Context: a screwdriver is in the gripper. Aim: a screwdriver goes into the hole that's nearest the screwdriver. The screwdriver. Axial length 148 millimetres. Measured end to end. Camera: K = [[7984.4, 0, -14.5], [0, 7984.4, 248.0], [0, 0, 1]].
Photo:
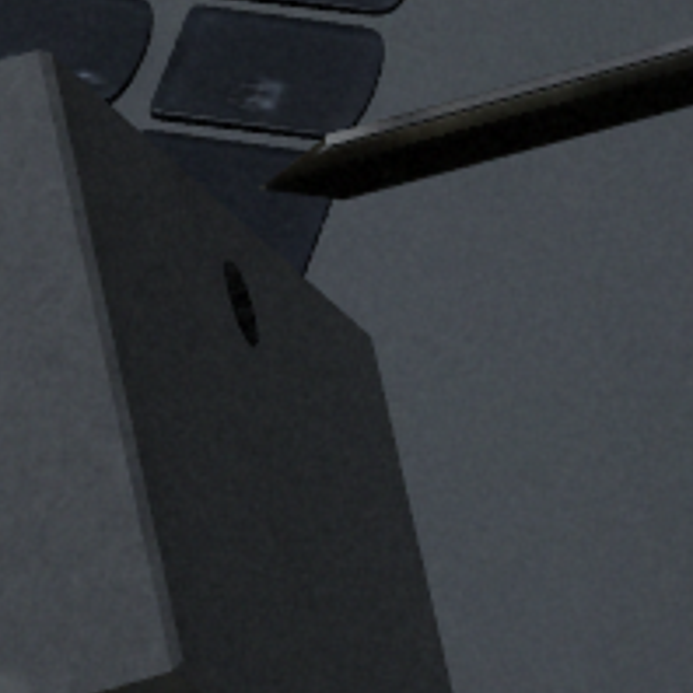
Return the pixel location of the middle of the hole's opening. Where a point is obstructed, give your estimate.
(240, 300)
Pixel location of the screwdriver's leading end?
(257, 189)
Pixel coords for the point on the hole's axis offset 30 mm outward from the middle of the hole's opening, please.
(691, 165)
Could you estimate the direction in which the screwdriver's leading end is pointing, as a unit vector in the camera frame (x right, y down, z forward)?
[-0.96, 0.26, 0.13]
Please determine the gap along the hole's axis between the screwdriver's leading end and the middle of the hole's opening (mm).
4
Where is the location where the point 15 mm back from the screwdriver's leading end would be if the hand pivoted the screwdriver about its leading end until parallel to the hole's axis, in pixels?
(484, 120)
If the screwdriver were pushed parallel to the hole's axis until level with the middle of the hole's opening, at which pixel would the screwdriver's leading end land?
(195, 208)
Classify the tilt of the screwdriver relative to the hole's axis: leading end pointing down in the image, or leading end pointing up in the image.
up
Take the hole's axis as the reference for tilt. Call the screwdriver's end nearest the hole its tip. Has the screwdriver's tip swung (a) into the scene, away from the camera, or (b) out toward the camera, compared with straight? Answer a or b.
b
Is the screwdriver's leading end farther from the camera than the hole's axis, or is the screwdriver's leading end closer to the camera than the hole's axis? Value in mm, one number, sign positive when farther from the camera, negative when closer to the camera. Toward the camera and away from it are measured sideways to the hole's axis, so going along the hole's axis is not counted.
-5
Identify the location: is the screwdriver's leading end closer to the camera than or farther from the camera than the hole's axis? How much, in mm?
5 mm closer
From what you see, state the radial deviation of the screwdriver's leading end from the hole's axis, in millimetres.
8
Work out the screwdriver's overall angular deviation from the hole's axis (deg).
7
